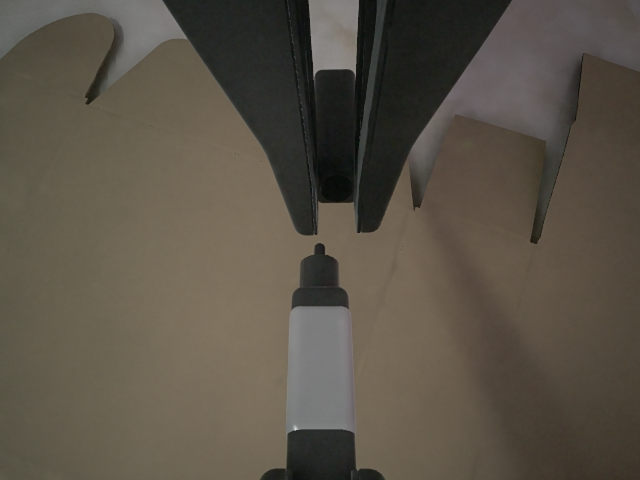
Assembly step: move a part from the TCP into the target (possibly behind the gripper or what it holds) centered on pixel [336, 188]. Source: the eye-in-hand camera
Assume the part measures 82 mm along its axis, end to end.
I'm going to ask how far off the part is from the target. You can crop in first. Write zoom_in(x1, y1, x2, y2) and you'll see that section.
zoom_in(150, 100, 440, 390)
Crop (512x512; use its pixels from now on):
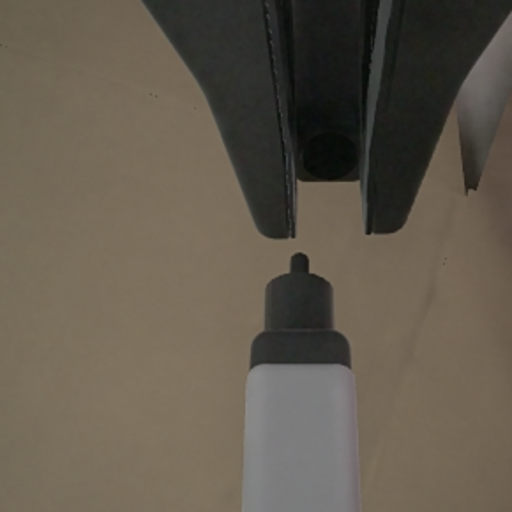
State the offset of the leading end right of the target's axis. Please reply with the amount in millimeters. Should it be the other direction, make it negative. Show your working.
Leading end at x=299, y=254, target at x=329, y=156
Gap along the axis ≈ 20.2 mm
Pushed straight in, it lands at x=299, y=141
Its miss has a component of 30.2 px left
Scale that way ≈ 6.56 px/mm
Offset = 30.2 / 6.56 = 4.6 mm
Final answer: -4.6
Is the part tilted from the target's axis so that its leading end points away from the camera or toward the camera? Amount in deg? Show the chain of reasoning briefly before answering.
Leading end at x=299, y=254
30 mm back along its center line: x=300, y=447
If it were straight, that would be at x=299, y=459
The difference has a component of 10.9 px toward the camera
At about 3.02 px/mm, that's 10.9 / 3.02 = 3.6 mm
Its rear end leans asin(3.6 / 30) = 7° that way, so its leading end points away from the camera
Final answer: Away, 7 degrees
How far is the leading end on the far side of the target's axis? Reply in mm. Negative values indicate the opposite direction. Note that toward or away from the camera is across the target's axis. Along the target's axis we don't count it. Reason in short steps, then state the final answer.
Leading end at x=299, y=254, target at x=329, y=156
Gap along the axis ≈ 20.2 mm
Pushed straight in, it lands at x=299, y=141
Its miss has a component of 15.0 px toward the camera
Scale that way ≈ 4.1 px/mm
Offset = 15.0 / 4.1 = 3.7 mm
Final answer: -3.7
